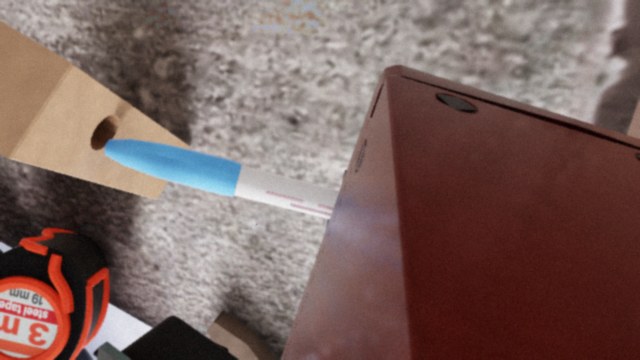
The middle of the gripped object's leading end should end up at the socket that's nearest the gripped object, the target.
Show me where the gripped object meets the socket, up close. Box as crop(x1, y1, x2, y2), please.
crop(40, 100, 210, 270)
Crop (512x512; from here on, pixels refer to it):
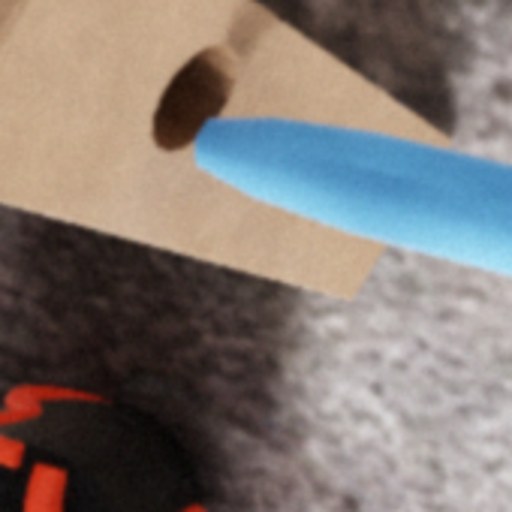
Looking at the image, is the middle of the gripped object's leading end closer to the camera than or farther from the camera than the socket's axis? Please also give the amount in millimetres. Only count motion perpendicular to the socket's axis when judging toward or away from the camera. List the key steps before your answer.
Leading end at [194, 139], socket at [196, 97]
Gap along the axis ≈ 1.7 mm
Pushed straight in, it lands at [183, 132]
Its miss has a component of 8.7 px farther from the camera
Scale that way ≈ 4.11 px/mm
Offset = 8.7 / 4.11 = 2.1 mm
So: farther, 2.1 mm
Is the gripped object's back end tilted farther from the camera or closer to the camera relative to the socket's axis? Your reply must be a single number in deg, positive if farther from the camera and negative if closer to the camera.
10
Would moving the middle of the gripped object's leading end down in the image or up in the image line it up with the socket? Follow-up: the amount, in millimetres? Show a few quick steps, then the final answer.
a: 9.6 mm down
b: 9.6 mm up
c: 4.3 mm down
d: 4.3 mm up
Leading end at [194, 139], socket at [196, 97]
Gap along the axis ≈ 1.7 mm
Pushed straight in, it lands at [183, 132]
Its miss has a component of 36.9 px down in the image
Scale that way ≈ 8.58 px/mm
Offset = 36.9 / 8.58 = 4.3 mm
So: d
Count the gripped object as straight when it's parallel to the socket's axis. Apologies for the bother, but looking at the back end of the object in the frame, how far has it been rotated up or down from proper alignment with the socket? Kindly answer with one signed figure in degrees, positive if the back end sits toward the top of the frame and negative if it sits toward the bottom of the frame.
+17°
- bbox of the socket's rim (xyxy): [151, 43, 238, 151]
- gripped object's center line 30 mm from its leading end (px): [445, 203]
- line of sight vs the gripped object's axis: 75°
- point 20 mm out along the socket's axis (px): [337, 182]
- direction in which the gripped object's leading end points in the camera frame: [-0.96, -0.25, -0.12]
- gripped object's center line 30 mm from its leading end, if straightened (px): [405, 267]
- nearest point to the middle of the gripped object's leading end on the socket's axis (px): [208, 104]
